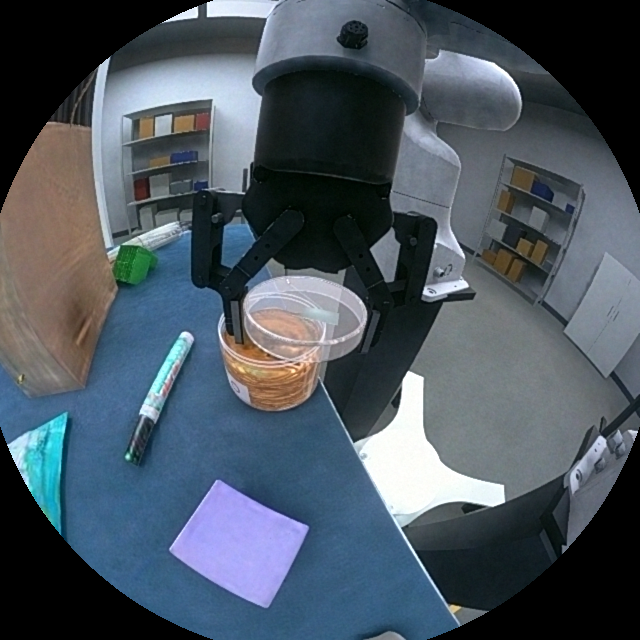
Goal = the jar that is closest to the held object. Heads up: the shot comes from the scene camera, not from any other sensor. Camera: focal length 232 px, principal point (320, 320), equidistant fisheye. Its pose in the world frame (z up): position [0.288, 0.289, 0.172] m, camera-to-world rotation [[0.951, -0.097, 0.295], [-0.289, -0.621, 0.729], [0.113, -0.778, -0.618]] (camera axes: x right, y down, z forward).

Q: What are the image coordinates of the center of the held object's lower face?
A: (304, 319)

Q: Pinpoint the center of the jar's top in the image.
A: (271, 321)

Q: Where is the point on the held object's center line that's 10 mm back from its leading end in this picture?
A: (305, 307)

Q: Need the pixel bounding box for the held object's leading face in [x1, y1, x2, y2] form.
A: [243, 290, 362, 363]

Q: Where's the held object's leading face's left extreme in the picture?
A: (244, 316)

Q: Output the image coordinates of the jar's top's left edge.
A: (219, 319)

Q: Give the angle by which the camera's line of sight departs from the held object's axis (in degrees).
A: 54

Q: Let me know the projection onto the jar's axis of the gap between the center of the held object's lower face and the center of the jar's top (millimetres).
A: 7.3

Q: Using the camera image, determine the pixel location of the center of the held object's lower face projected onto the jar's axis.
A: (271, 313)

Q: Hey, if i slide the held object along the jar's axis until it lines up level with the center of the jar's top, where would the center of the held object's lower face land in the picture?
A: (303, 327)

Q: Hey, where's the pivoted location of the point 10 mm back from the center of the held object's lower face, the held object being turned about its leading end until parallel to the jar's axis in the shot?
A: (305, 308)

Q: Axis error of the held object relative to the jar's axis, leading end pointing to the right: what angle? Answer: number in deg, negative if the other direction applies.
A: -1

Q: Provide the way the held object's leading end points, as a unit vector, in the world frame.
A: [-0.03, -0.04, -1.00]

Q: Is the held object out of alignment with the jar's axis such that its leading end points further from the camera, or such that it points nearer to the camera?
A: Nearer

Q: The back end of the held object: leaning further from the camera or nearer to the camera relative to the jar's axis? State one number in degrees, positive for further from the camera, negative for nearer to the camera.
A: 3

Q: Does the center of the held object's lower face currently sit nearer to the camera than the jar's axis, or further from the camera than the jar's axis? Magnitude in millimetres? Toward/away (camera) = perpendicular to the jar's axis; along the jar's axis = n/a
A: 6.4 mm nearer

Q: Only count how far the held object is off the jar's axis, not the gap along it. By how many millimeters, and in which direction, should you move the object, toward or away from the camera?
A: 6.4 mm away from the camera

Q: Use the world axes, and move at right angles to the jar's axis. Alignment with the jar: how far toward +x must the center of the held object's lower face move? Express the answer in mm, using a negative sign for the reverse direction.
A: -21.2

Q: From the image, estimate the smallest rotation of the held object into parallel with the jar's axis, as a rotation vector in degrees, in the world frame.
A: [2, -2, 0]
